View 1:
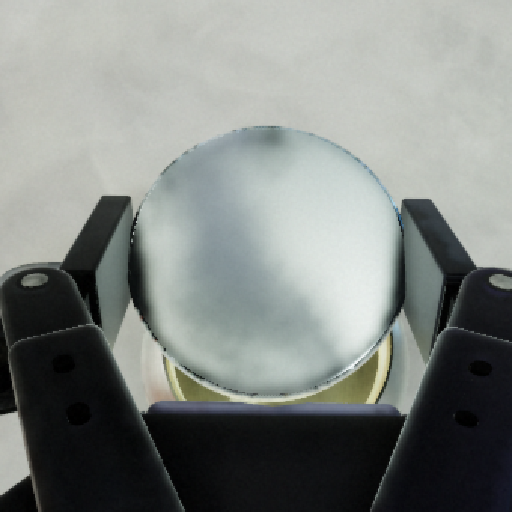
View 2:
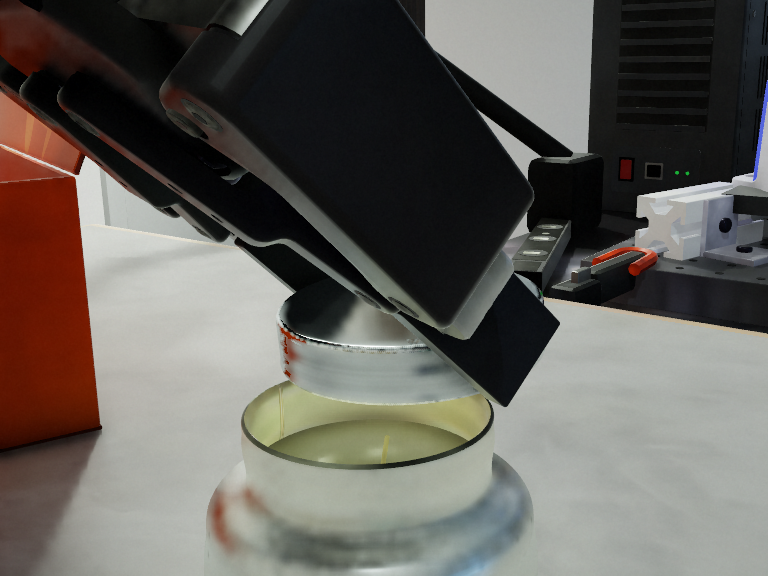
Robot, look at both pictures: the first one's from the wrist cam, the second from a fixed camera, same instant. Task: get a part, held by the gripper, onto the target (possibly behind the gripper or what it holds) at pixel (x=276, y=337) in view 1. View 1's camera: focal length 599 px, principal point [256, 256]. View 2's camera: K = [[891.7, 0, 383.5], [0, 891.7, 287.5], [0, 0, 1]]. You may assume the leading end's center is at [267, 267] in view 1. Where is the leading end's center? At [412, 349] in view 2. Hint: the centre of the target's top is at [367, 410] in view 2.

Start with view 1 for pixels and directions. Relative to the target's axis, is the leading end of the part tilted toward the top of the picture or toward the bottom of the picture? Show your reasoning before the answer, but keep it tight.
Leading end at [267, 267]
10 mm back along its center line: [267, 257]
If it were straight, that would be at [267, 253]
The difference has a component of 3.2 px toward the bottom of the picture
At about 4.15 px/mm, that's 3.2 / 4.15 = 0.8 mm
Its upper end leans asin(0.8 / 10) = 5° that way, so its leading end points toward the top of the picture
Final answer: Up

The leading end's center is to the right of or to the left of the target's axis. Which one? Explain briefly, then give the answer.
Leading end at [267, 267], target at [276, 337]
Gap along the axis ≈ 11.3 mm
Pushed straight on, it lands at [266, 280]
Its miss has a component of 9.9 px left
Scale that way ≈ 3.89 px/mm
Offset = 9.9 / 3.89 = 2.5 mm
Final answer: Left

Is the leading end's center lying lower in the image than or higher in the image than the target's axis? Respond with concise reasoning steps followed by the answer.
Leading end at [267, 267], target at [276, 337]
Gap along the axis ≈ 11.3 mm
Pushed straight on, it lands at [266, 280]
Its miss has a component of 56.5 px toward the top of the picture
Scale that way ≈ 3.78 px/mm
Offset = 56.5 / 3.78 = 14.9 mm
Final answer: Higher
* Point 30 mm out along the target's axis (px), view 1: [281, 308]
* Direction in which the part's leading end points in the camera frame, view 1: [0.00, 0.25, 0.97]
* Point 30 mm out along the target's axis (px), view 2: [364, 286]
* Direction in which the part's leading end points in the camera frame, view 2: [0.08, 0.95, 0.30]
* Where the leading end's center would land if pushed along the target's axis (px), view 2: [412, 392]
